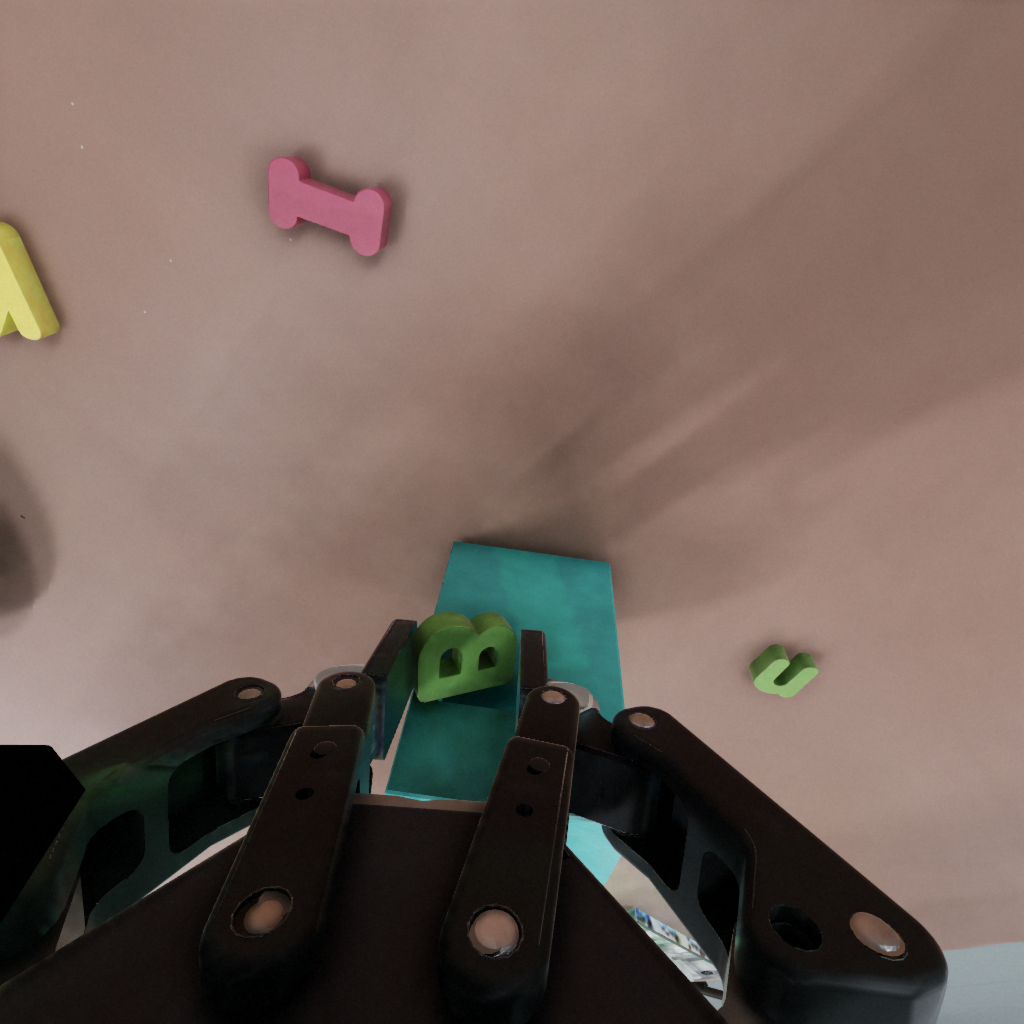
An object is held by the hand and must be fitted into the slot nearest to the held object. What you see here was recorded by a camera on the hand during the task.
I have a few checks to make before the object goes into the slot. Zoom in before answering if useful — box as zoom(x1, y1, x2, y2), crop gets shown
zoom(320, 570, 650, 900)
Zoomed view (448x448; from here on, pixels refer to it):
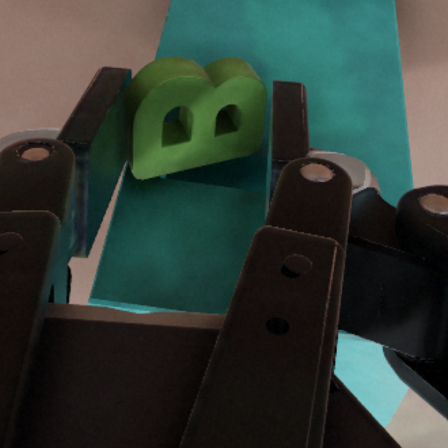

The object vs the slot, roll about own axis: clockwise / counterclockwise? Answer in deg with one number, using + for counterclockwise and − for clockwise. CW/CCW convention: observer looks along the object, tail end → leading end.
+28

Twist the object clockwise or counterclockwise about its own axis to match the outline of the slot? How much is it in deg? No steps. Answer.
Clockwise, 28°

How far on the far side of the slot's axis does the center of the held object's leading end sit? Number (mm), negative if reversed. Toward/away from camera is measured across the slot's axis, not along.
0

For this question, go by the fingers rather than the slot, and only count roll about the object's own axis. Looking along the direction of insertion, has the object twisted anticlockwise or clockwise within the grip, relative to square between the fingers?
anticlockwise

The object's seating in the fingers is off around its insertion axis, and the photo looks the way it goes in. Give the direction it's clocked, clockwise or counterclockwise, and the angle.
counterclockwise, 27°

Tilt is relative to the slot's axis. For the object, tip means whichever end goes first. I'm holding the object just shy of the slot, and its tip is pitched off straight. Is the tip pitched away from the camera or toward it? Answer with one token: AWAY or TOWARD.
TOWARD

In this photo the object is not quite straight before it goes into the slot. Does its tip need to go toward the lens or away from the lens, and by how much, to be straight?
Away from the lens, 15°
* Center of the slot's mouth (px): [232, 170]
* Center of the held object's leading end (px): [193, 155]
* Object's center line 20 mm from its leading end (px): [199, 81]
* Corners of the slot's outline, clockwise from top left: [167, 144], [302, 163], [300, 197], [159, 177]
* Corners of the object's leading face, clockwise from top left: [124, 157], [245, 131], [259, 153], [134, 182]
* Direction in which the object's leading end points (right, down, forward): [-0.11, 0.92, 0.37]
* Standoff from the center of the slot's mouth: 4 mm
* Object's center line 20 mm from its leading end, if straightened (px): [197, 98]
